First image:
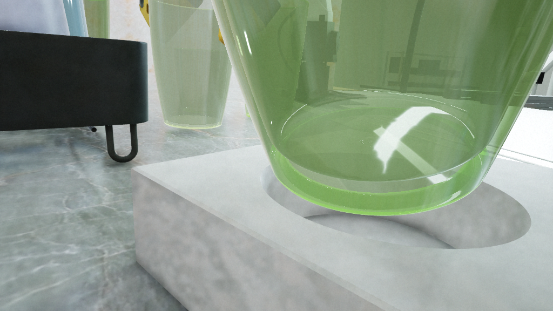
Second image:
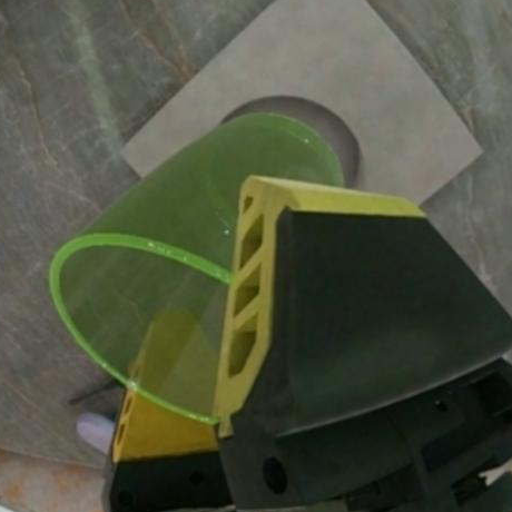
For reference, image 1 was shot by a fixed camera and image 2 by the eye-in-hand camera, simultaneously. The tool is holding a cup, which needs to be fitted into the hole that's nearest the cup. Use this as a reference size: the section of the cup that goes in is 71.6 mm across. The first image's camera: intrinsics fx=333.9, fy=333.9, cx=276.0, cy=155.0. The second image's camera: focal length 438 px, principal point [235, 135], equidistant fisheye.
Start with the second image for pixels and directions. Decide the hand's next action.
Tilt the cup's rear end 8.5° right and 15.7° toward the camera, pivoting on its leading end. Move the cup 4 mm right and 2 mm away from the camera. Then push it straight in.
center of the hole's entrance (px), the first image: [381, 184]
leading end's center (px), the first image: [370, 152]
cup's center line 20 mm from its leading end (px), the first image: [371, 89]
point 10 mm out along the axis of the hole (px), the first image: [386, 152]
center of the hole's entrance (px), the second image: [281, 178]
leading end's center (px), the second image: [271, 178]
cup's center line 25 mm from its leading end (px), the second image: [252, 214]
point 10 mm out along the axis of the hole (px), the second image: [280, 186]
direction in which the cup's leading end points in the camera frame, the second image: [0.35, -0.45, 0.82]
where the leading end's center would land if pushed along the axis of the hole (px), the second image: [273, 171]
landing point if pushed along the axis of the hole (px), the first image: [366, 180]
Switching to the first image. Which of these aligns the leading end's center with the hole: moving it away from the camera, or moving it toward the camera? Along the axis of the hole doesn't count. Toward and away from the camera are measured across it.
toward
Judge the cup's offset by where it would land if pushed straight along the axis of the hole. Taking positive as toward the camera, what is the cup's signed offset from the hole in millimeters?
-1 mm
